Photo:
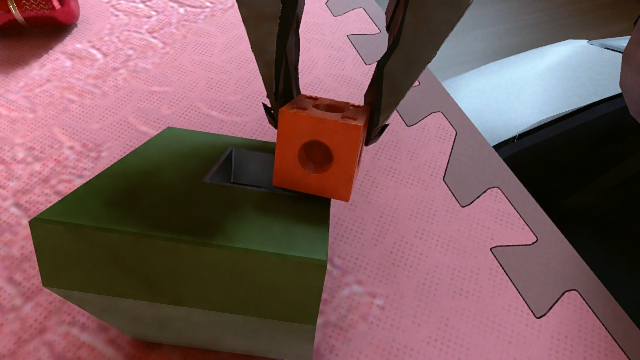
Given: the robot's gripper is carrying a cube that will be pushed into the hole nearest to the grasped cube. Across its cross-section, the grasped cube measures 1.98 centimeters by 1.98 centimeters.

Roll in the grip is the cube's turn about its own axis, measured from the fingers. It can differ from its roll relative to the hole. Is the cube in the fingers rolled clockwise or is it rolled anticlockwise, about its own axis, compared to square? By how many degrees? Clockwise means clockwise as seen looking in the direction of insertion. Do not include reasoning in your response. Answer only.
Clockwise, 10°
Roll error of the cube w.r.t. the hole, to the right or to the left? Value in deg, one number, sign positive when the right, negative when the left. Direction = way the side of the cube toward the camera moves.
-9
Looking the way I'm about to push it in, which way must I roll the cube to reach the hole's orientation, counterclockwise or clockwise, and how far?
Counterclockwise, 9°.
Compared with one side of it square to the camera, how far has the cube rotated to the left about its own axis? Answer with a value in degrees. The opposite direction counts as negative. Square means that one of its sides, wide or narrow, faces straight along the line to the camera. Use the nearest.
9
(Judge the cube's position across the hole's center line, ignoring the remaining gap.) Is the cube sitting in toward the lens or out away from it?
in
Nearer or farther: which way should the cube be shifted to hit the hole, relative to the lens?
Farther
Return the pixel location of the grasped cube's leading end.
(318, 178)
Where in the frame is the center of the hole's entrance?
(263, 168)
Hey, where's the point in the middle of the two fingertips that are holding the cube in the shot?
(327, 150)
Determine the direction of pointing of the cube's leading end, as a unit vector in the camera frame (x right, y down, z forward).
[-0.13, 0.89, 0.43]
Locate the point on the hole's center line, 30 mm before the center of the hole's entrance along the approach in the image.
(272, 61)
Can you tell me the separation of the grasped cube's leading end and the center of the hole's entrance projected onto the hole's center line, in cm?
0.22 cm
